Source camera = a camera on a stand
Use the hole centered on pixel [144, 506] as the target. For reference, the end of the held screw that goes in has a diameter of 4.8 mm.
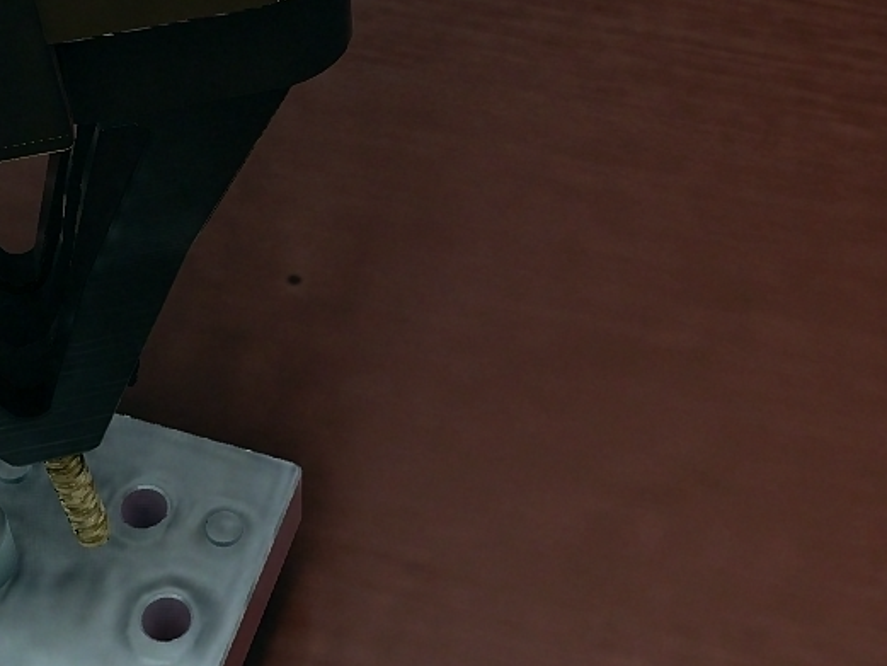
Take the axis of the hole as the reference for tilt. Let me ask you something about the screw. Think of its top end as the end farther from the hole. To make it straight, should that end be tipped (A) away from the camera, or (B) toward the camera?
B
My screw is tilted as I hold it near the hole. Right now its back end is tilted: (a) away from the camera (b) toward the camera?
a
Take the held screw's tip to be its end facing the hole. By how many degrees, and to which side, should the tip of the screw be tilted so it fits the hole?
6° to the left
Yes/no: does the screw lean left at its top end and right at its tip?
yes
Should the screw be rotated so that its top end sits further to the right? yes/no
yes
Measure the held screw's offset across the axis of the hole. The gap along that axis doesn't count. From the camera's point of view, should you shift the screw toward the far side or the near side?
The far side
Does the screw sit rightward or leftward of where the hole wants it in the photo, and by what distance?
Leftward, 7.1 mm
